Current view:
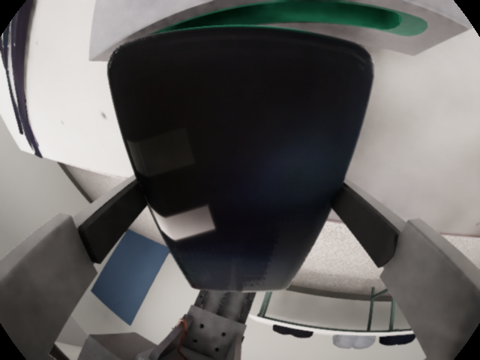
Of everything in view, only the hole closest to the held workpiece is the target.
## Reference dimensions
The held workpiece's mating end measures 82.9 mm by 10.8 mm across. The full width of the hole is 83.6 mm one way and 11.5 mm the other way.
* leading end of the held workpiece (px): [240, 25]
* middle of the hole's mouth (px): [238, 18]
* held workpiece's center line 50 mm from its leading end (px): [239, 174]
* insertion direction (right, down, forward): [-0.01, -0.93, -0.37]
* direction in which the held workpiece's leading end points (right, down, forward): [0.01, -0.78, -0.63]
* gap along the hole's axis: 0.002 m
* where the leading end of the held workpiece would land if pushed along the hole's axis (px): [240, 18]
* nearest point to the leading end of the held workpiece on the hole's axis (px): [238, 24]

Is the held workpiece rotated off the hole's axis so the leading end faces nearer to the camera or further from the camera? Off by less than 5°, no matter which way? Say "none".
nearer

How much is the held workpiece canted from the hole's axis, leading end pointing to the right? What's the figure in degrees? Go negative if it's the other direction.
1

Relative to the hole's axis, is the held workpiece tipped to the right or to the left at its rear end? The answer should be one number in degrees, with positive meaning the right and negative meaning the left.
-1

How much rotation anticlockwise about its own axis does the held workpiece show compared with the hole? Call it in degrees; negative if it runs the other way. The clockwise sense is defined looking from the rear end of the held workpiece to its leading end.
-21
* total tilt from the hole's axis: 17°
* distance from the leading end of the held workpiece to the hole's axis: 0.001 m
